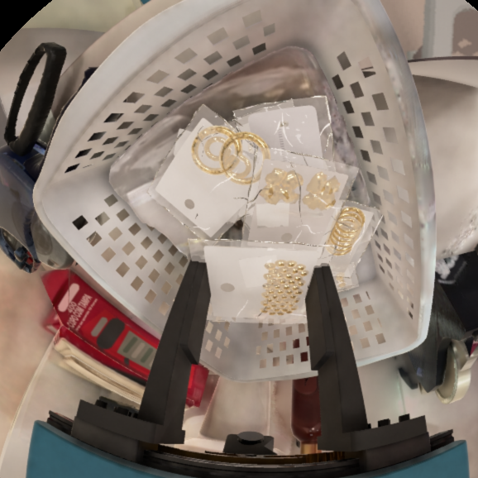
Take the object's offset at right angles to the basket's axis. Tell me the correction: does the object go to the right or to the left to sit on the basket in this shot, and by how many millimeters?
To the right, 1.9 millimeters
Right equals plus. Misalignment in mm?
-1.9 mm
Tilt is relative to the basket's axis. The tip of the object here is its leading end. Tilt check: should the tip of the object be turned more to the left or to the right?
right
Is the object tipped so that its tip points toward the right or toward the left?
Its tip points toward the left.
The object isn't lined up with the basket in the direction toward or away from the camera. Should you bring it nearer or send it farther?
Farther
